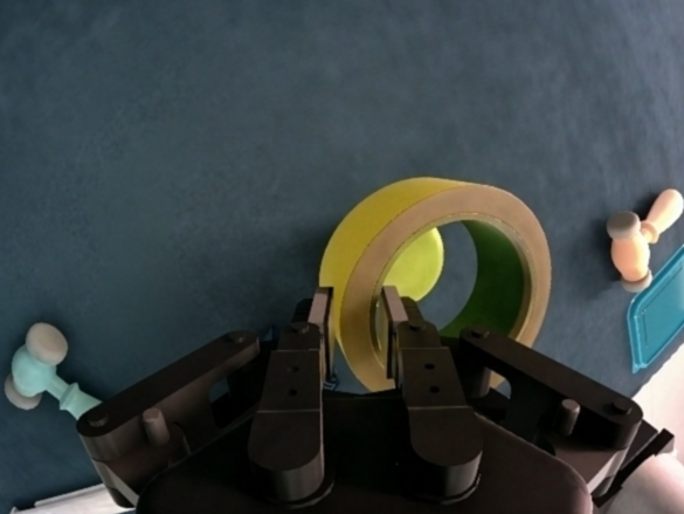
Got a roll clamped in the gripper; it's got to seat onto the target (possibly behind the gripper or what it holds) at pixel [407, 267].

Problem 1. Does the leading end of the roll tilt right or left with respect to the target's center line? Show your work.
Leading end at (416, 274)
30 mm back along its center line: (441, 293)
If it were straight, that would be at (439, 292)
The difference has a component of 2.7 px right
At about 1.97 px/mm, that's 2.7 / 1.97 = 1.4 mm
Its rear end leans asin(1.4 / 30) = 3° that way, so its leading end points left
Final answer: Left

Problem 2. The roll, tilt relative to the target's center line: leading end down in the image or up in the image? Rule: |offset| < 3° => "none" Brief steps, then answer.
Leading end at (416, 274)
30 mm back along its center line: (441, 293)
If it were straight, that would be at (439, 292)
The difference has a component of 1.8 px down in the image
At about 2.07 px/mm, that's 1.8 / 2.07 = 0.9 mm
Its rear end leans asin(0.9 / 30) = 2° that way, so its leading end points up in the image
Final answer: none

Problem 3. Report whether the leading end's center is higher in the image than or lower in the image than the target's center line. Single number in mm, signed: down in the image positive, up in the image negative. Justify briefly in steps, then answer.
Leading end at (416, 274), target at (407, 267)
Gap along the axis ≈ 3.5 mm
Pushed straight on, it lands at (414, 273)
Its miss has a component of 5.9 px down in the image
Scale that way ≈ 1.81 px/mm
Offset = 5.9 / 1.81 = 3.3 mm
Final answer: 3.3
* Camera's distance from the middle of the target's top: 20.5 cm
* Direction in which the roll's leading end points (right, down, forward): [-0.22, -0.29, 0.93]
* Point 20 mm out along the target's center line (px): (420, 277)
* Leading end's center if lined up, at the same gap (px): (409, 269)
